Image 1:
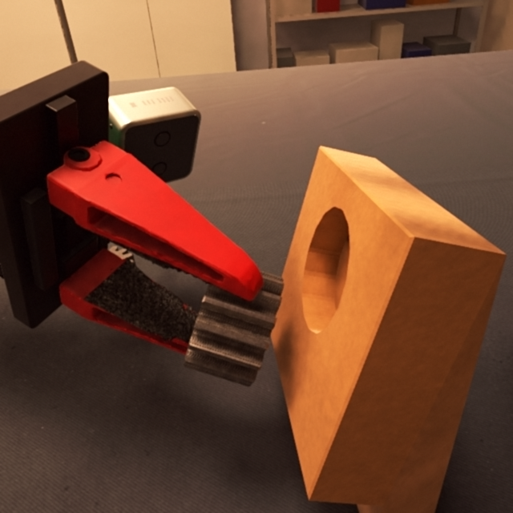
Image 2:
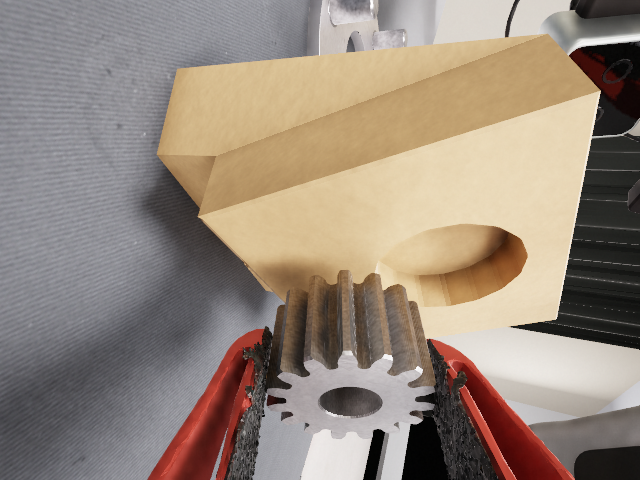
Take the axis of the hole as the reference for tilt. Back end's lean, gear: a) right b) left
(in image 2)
a
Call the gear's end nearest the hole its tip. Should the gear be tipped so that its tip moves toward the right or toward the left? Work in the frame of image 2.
Its tip should move toward the right.
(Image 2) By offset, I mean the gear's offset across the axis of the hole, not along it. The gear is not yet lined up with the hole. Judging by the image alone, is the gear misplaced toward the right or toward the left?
Toward the left
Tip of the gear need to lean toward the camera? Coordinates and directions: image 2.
Yes
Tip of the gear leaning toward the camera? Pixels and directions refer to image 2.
No
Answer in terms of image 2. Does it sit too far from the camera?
Yes.
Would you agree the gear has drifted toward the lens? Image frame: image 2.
No
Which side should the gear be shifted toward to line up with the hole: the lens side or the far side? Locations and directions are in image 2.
the lens side
